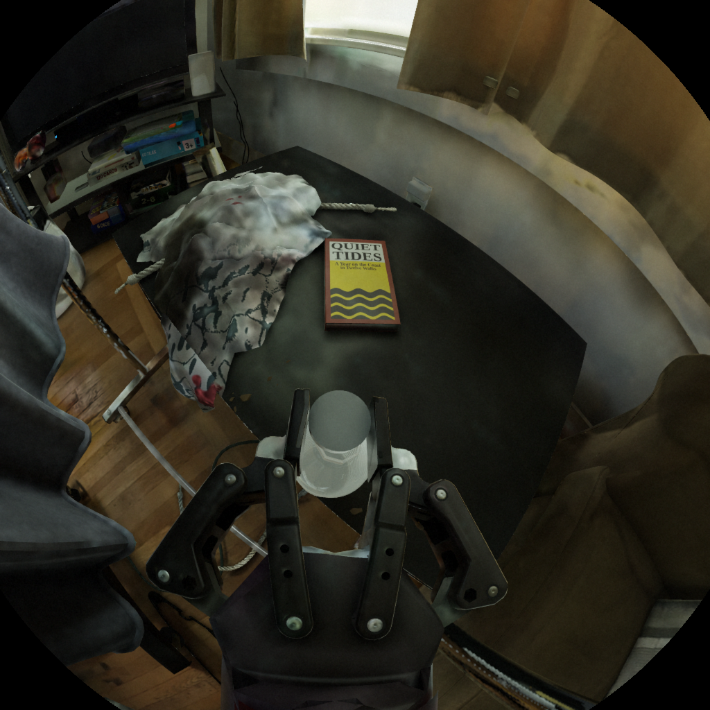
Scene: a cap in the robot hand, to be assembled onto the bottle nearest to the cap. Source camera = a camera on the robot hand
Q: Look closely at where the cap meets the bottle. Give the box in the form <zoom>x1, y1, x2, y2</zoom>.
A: <zoom>280, 370, 410, 500</zoom>
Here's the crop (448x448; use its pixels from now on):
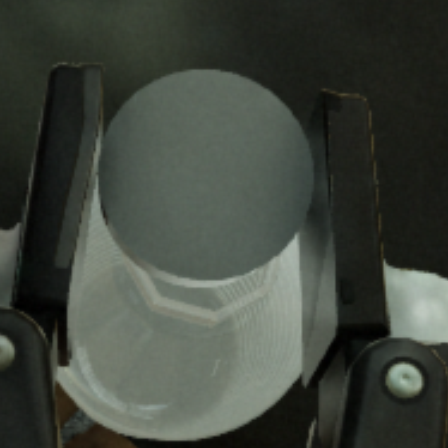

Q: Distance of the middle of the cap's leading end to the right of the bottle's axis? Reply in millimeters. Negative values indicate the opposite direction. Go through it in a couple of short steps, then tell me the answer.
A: Leading end at (199,188), bottle at (205,240)
Gap along the axis ≈ 3.8 mm
Pushed straight on, it lands at (196,194)
Its miss has a component of 9.3 px to the left
Scale that way ≈ 6.67 px/mm
Offset = 9.3 / 6.67 = 1.4 mm
Final answer: -1.4

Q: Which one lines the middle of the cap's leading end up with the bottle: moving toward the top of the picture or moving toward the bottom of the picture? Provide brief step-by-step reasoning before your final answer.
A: Leading end at (199,188), bottle at (205,240)
Gap along the axis ≈ 3.8 mm
Pushed straight on, it lands at (196,194)
Its miss has a component of 45.5 px toward the top of the picture
Scale that way ≈ 6.46 px/mm
Offset = 45.5 / 6.46 = 7.0 mm
Final answer: Down
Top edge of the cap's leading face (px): (201,91)
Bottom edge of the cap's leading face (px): (196,287)
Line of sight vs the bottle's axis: 12°
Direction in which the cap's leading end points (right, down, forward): [-0.14, 0.40, 0.91]
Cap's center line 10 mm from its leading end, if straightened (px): (205,170)
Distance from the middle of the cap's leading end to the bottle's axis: 7.2 mm
